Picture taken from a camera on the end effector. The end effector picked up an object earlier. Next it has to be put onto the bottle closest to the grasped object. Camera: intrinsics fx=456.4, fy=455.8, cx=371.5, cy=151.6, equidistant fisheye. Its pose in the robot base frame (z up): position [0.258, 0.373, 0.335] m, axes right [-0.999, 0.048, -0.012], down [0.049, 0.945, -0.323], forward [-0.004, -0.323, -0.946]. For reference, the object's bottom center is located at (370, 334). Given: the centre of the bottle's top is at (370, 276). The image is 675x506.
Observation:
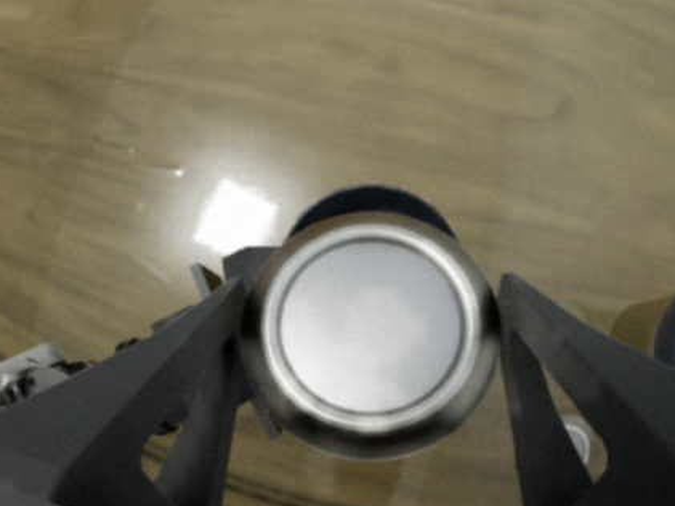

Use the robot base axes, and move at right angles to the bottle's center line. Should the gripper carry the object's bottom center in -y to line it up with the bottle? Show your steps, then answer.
Move right ≈ -0.4 mm, along [-1.00, 0.05, 0.00]
Move down in the image ≈ -16.3 mm, along [0.05, 1.00, 0.00]
y: -0.4 × 0.05 + -16.3 × 1.0 = -16.3 mm
=> yes
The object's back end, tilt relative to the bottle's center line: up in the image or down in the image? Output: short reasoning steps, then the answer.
Bottom at (370, 334)
10 mm back along its center line: (370, 325)
If it were straight, that would be at (370, 337)
The difference has a component of 12.2 px up in the image
At about 4.27 px/mm, that's 12.2 / 4.27 = 2.9 mm
Its back end leans asin(2.9 / 10) = 17° that way, so its bottom points down in the image
=> up
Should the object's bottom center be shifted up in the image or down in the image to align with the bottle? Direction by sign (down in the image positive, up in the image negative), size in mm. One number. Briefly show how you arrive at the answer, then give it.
Bottom at (370, 334), bottle at (370, 276)
Gap along the axis ≈ 25.0 mm
Pushed straight on, it lands at (372, 328)
Its miss has a component of 52.6 px down in the image
Scale that way ≈ 3.23 px/mm
Offset = 52.6 / 3.23 = 16.3 mm
=> -16.3
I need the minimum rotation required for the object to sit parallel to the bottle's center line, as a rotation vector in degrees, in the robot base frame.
[-16, 1, 0]
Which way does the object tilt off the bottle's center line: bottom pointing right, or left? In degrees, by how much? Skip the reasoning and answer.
0°
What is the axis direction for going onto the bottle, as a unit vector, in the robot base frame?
[0.00, 0.00, -1.00]
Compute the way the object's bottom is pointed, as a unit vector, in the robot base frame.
[0.02, 0.28, -0.96]
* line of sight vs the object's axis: 12°
